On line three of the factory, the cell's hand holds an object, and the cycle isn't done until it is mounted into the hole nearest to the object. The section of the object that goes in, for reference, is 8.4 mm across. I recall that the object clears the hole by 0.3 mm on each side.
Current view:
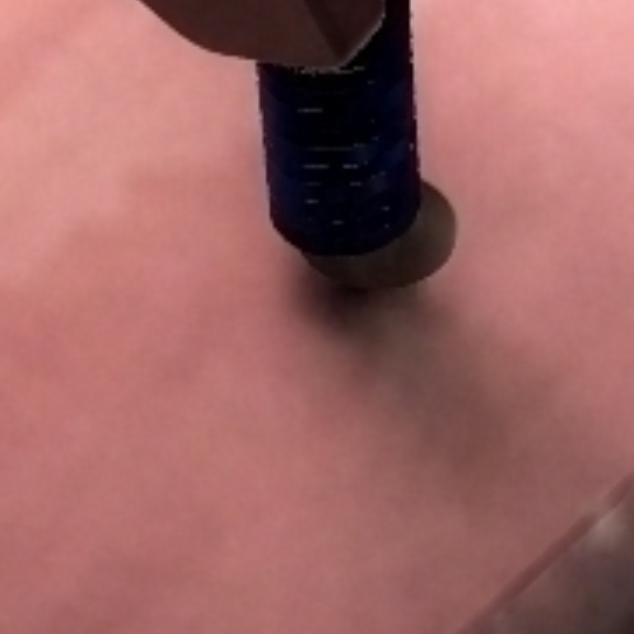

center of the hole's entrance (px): (375, 226)
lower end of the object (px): (345, 210)
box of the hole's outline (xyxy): [294, 168, 456, 286]
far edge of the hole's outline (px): (378, 168)
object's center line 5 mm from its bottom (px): (342, 141)
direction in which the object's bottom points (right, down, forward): [0.00, 0.81, 0.58]
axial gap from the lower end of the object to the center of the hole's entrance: 2.9 mm
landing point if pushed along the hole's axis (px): (343, 247)
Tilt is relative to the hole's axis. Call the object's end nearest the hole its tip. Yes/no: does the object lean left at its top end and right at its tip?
yes
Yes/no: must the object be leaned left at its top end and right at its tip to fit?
no
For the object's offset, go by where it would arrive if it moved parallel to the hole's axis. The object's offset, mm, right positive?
-1.7 mm
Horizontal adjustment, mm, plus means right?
1.7 mm
